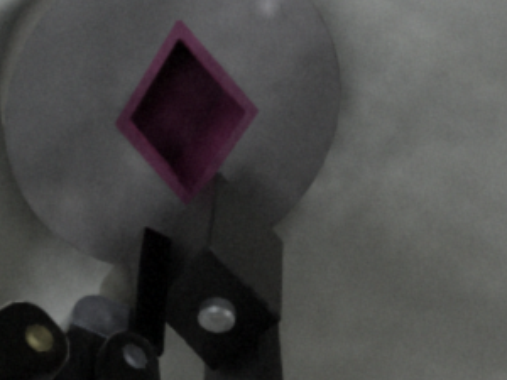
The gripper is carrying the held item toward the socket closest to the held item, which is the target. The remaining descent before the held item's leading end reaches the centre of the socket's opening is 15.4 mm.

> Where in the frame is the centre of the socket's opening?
[184, 118]
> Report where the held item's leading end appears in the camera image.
[220, 234]
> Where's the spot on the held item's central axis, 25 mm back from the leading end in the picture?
[210, 313]
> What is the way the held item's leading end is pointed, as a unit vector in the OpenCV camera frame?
[0.10, -0.53, 0.84]
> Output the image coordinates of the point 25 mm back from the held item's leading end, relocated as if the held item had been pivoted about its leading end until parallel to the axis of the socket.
[257, 290]
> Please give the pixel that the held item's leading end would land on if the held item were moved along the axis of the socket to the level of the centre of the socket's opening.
[201, 206]
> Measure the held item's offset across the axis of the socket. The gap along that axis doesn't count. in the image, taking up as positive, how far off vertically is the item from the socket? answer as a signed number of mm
-25.4 mm
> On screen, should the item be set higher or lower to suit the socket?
higher
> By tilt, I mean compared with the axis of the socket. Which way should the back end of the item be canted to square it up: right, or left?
It should be canted right.
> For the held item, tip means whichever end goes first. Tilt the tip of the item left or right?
Left
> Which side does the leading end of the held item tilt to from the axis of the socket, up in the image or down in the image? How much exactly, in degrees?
up, 12.8°
